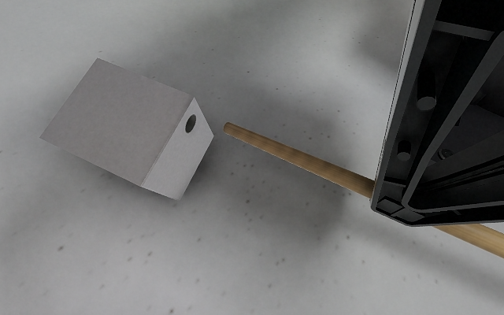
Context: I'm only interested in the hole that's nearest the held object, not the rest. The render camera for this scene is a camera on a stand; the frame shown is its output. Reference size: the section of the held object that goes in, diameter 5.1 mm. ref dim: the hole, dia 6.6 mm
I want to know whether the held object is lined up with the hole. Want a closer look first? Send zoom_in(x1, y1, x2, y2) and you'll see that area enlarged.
zoom_in(180, 30, 310, 160)
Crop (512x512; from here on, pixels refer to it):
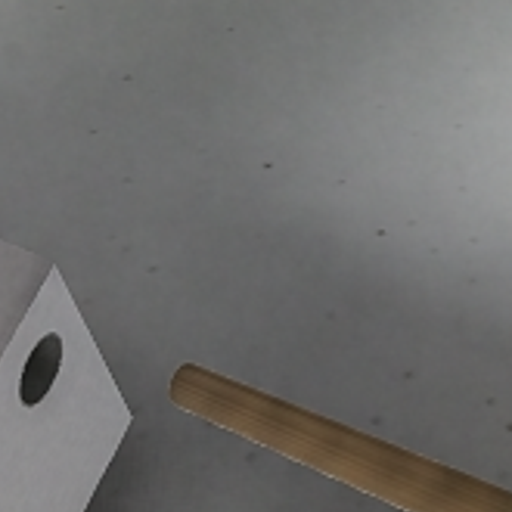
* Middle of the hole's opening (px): [41, 370]
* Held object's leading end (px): [175, 380]
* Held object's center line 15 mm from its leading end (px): [323, 444]
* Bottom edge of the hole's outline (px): [27, 405]
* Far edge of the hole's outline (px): [55, 375]
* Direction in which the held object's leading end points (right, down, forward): [-0.90, -0.40, 0.16]
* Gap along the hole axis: 10.4 mm
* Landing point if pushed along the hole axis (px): [75, 339]
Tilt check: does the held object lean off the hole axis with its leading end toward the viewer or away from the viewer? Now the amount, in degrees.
0°
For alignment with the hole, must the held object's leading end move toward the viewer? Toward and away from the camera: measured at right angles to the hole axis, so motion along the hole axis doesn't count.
Yes
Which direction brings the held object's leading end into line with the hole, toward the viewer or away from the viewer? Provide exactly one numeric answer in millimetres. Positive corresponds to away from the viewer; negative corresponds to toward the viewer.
-4.4
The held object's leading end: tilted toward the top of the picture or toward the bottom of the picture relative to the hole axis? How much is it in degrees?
1° up
